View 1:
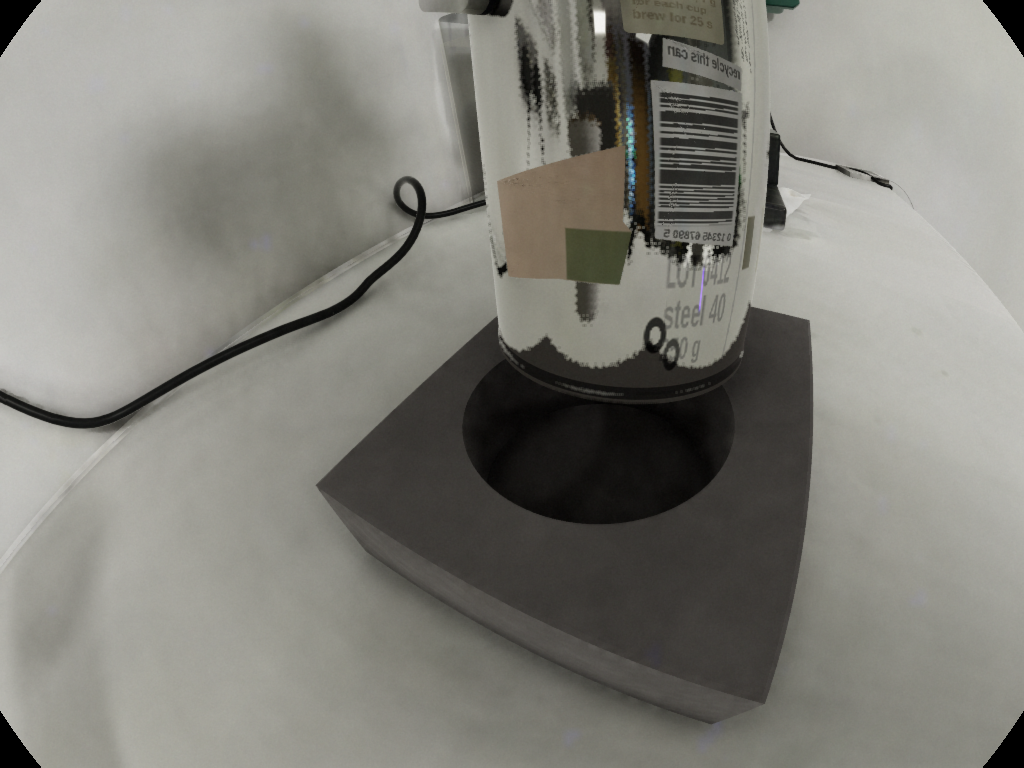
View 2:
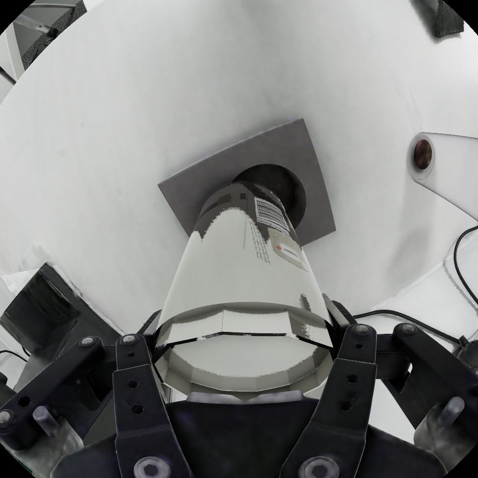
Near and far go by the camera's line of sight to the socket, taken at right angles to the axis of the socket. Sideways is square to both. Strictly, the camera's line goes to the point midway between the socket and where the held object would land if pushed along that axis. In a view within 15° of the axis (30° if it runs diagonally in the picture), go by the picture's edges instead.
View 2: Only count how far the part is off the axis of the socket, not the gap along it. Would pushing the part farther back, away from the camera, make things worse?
Yes
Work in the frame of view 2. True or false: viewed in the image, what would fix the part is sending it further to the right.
True
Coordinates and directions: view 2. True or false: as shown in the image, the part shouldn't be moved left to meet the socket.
True
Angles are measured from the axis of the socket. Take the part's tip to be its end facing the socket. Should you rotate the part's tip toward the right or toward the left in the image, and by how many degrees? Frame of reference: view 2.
Toward the left, 5.9°
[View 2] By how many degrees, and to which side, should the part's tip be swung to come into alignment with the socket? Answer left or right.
5.9 degrees, left
